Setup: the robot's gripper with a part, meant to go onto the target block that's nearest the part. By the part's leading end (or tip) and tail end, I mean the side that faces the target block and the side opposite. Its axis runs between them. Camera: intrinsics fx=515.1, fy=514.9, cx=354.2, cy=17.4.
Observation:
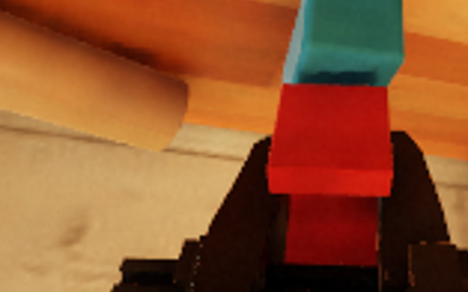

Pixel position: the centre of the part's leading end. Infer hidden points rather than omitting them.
(334, 153)
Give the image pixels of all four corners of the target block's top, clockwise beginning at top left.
(303, 49), (406, 63), (355, 141), (277, 133)
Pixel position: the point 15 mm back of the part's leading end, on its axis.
(332, 195)
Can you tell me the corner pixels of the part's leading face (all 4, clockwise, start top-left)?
(281, 81), (388, 84), (376, 210), (292, 207)
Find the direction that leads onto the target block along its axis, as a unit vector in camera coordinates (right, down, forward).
[0.01, -0.82, 0.57]
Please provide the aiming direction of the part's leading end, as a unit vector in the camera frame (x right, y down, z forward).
[0.01, -0.60, 0.80]
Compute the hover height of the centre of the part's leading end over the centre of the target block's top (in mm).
14.3
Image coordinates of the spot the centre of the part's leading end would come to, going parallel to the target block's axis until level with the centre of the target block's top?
(335, 110)
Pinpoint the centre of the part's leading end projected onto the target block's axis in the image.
(332, 146)
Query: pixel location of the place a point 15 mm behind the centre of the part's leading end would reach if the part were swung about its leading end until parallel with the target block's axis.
(333, 202)
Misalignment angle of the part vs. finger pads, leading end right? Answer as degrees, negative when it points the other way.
0
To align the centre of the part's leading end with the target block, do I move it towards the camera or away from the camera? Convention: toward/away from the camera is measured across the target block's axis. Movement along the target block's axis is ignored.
towards
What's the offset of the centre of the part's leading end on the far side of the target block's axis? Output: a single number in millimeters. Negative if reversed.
6.0
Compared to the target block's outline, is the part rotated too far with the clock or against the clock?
against
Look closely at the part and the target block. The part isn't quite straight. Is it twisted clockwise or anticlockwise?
anticlockwise
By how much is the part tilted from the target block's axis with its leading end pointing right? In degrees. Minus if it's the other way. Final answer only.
1
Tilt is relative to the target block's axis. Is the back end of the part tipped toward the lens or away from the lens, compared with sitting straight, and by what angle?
Toward the lens, 18°
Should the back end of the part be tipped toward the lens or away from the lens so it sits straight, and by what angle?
Away from the lens, 18°
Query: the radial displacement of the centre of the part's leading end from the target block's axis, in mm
6.0
